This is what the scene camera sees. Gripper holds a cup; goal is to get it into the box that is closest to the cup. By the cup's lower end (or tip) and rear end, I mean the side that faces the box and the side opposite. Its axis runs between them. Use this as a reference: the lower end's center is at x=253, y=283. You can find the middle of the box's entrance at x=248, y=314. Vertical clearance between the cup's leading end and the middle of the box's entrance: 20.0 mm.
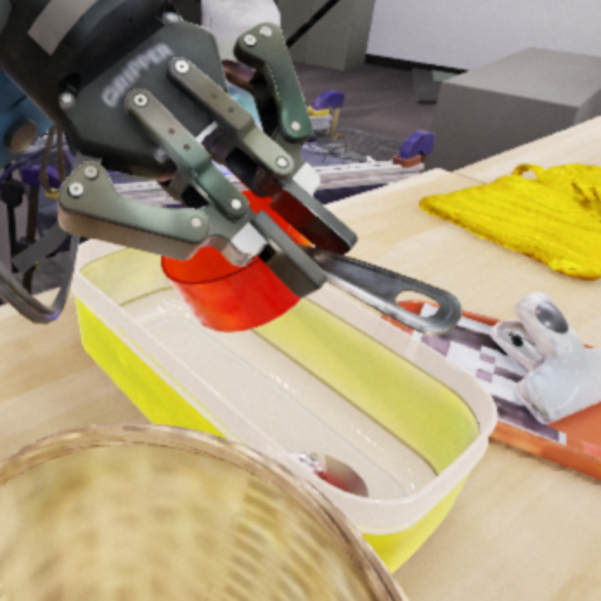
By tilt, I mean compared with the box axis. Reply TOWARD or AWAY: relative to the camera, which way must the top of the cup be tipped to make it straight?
AWAY
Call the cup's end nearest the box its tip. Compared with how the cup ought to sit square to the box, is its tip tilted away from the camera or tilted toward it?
Away from the camera
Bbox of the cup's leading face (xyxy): [193, 239, 318, 334]
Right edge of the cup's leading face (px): x=318, y=266
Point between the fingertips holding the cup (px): x=327, y=267
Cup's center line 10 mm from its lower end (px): x=245, y=269
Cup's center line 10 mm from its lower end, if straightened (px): x=255, y=266
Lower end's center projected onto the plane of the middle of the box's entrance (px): x=249, y=315
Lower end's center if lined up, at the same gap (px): x=252, y=283
